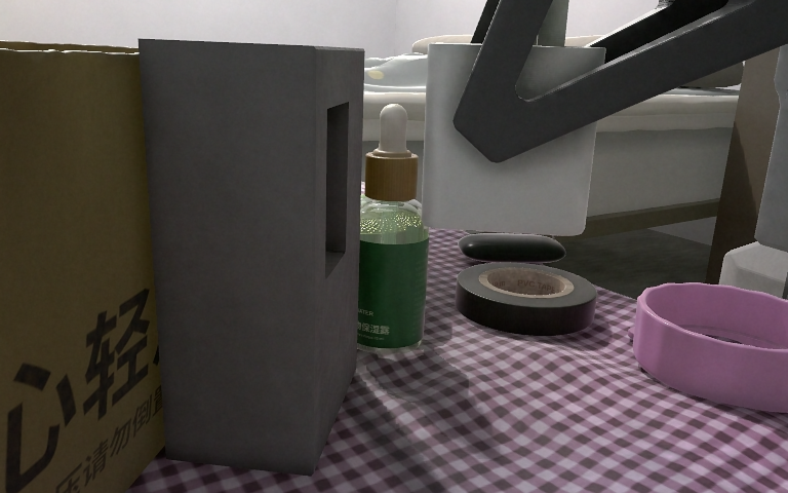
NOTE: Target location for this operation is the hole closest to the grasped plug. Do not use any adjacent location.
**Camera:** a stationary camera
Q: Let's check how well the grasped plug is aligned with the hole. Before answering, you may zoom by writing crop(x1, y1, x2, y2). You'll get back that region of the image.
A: crop(210, 0, 600, 390)
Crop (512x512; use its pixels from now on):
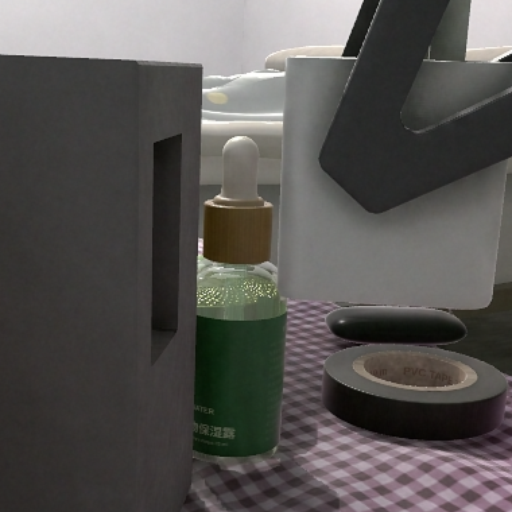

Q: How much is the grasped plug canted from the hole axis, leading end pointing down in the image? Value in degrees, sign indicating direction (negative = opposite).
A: 1

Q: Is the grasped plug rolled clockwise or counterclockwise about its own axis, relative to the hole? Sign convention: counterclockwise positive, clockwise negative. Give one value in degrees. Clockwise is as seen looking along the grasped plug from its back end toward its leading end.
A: 1

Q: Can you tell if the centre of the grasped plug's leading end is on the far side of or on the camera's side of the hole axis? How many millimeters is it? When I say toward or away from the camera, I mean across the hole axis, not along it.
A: camera's side, 10.0 mm

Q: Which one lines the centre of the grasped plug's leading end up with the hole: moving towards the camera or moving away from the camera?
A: away

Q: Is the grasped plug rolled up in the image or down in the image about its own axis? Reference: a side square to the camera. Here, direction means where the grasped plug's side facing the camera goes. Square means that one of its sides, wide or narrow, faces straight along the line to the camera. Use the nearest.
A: down

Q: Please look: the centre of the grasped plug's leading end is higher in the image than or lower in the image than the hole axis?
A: higher

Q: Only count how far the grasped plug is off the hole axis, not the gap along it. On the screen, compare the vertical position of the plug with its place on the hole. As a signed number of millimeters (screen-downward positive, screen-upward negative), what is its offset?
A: -15.9 mm
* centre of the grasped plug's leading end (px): (283, 174)
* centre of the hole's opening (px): (166, 246)
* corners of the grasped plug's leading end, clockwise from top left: (284, 56), (291, 56), (283, 269), (274, 299)
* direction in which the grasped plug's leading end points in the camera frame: [-0.99, -0.06, 0.10]
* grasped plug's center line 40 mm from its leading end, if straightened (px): (495, 186)
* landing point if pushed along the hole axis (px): (160, 167)
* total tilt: 1°
